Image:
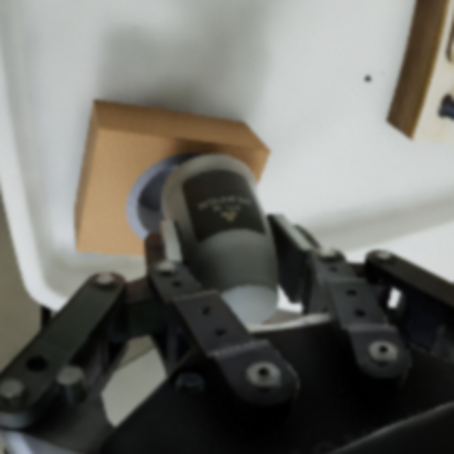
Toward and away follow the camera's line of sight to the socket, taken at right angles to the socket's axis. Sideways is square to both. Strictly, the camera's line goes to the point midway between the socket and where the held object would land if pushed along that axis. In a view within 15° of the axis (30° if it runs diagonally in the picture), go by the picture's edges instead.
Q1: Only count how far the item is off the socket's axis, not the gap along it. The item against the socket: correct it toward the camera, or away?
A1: away
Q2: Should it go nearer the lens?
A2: No
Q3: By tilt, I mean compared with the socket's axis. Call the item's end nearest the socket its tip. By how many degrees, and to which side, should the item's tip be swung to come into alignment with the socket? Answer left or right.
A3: 8 degrees, left
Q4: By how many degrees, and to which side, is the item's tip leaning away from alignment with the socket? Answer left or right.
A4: 8 degrees, right
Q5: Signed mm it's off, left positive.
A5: -13 mm
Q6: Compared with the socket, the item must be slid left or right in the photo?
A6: Left
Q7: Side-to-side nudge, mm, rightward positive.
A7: -13 mm
